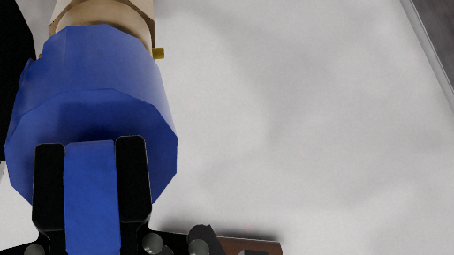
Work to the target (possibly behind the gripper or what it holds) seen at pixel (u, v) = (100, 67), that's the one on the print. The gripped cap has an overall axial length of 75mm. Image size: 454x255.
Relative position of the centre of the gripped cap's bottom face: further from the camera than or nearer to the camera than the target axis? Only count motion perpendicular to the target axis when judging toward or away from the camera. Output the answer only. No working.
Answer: Further
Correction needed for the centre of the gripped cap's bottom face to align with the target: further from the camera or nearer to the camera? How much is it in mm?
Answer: Nearer, 2 mm
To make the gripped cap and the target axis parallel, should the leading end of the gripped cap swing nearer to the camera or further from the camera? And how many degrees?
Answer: Nearer, 3°
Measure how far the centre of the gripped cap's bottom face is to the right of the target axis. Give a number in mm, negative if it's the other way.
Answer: -3
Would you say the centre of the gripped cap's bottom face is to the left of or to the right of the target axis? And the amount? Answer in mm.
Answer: Left, 3 mm
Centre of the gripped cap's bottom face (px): (91, 86)
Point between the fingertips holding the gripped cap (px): (91, 149)
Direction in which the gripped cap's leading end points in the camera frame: [-0.07, -0.48, 0.87]
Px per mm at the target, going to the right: 2.7
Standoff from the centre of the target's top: 10 mm
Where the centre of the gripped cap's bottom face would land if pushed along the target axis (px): (93, 71)
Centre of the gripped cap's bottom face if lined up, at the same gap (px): (99, 81)
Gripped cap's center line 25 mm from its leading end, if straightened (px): (85, 130)
